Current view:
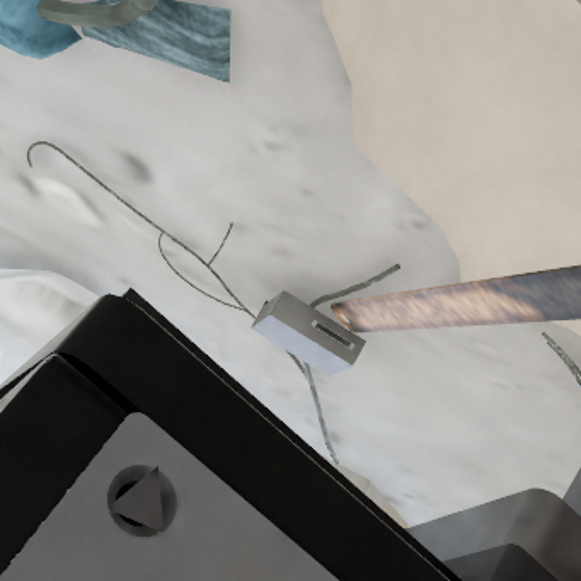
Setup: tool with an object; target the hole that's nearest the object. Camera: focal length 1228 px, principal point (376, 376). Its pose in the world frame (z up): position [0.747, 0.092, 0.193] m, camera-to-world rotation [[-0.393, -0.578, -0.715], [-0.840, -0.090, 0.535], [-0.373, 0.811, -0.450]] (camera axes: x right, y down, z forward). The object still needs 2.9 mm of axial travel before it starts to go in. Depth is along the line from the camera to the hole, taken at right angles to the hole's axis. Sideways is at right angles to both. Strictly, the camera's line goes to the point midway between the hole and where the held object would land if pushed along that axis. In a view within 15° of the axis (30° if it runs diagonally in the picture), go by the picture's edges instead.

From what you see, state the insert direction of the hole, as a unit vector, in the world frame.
[-0.62, 0.75, -0.22]
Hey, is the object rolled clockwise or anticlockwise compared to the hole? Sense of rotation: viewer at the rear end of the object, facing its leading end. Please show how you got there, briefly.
Across its leading end, its midline runs from (331, 308) to (347, 327)
Matched to the hole, that would run from (329, 311) to (349, 324)
So it's rolled about 16° clockwise
Answer: Clockwise
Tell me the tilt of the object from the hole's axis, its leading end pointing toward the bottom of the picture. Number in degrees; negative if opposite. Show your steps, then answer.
Leading end at (339, 318)
50 mm back along its center line: (390, 312)
If it were straight, that would be at (389, 289)
The difference has a component of 20.9 px toward the bottom of the picture
At about 3.64 px/mm, that's 20.9 / 3.64 = 5.7 mm
Its rear end leans asin(5.7 / 50) = 7° that way, so its leading end points toward the top of the picture
Answer: -7
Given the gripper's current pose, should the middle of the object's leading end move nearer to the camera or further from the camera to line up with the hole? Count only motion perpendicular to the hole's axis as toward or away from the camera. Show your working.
Leading end at (339, 318), hole at (333, 334)
Gap along the axis ≈ 2.9 mm
Pushed straight in, it lands at (336, 319)
Its miss has a component of 10.5 px further from the camera
Scale that way ≈ 3.01 px/mm
Offset = 10.5 / 3.01 = 3.5 mm
Answer: Nearer
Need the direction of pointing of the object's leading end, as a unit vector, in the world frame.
[-0.55, 0.77, -0.32]
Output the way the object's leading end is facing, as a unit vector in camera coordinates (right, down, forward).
[-0.31, -0.02, 0.95]
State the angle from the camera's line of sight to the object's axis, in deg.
17
